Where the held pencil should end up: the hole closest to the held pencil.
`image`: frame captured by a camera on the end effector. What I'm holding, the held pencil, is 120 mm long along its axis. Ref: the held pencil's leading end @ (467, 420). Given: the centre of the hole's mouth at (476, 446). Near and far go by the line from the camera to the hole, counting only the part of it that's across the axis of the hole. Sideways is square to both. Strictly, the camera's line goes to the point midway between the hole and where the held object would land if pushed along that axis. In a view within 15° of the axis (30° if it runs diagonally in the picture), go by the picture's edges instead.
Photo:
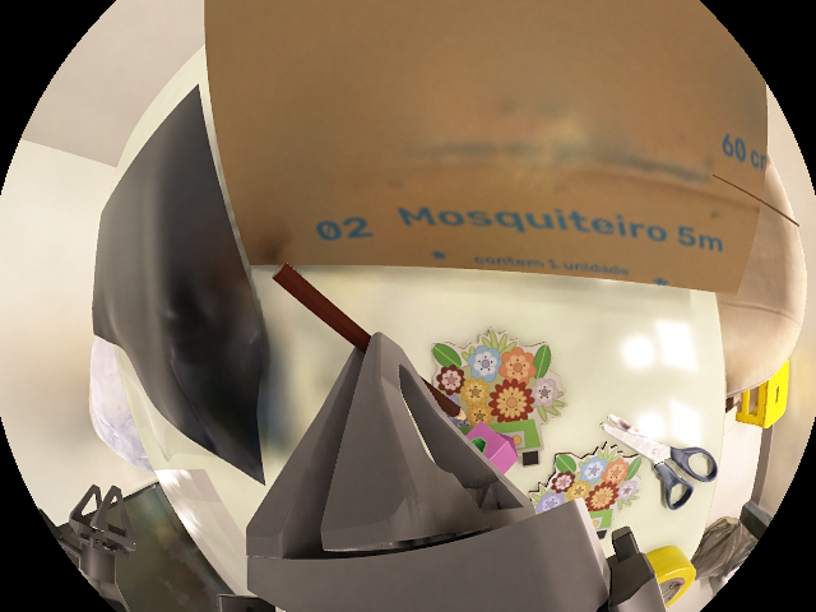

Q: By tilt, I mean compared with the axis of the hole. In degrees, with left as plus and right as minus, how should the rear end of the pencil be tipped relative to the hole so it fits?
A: -10.3°
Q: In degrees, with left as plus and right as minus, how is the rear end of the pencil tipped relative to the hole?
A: +10.3°
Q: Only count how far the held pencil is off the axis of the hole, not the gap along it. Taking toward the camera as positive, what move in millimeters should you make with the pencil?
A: 4 mm
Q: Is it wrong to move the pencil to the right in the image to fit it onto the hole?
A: Yes
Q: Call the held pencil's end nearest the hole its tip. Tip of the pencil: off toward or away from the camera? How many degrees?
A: Away, 2.5°
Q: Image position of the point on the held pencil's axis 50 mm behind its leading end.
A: (412, 379)
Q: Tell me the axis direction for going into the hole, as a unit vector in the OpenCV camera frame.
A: [0.48, 0.74, 0.47]
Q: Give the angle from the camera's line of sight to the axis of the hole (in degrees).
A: 31.3 deg
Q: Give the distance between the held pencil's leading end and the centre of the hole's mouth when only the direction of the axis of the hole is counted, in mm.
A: 22 mm
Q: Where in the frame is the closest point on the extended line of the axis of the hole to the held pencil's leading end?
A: (463, 430)
